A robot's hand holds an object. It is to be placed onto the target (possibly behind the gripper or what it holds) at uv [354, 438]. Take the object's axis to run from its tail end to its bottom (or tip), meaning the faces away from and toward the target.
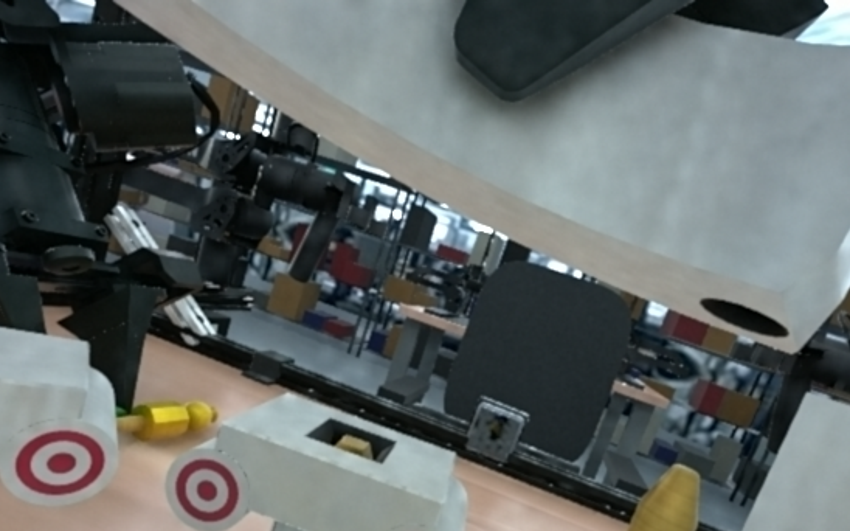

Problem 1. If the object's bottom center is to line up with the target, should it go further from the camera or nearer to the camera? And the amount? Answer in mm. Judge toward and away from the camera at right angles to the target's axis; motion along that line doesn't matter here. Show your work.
Bottom at [451, 177], target at [354, 438]
Gap along the axis ≈ 41.3 mm
Pushed straight on, it lands at [366, 440]
Its miss has a component of 1.9 px further from the camera
Scale that way ≈ 2.16 px/mm
Offset = 1.9 / 2.16 = 0.9 mm
=> nearer, 0.9 mm
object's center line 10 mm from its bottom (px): [484, 112]
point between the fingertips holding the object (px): [485, 139]
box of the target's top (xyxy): [216, 390, 458, 503]
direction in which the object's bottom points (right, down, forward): [-0.46, 0.89, 0.07]
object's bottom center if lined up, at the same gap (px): [440, 171]
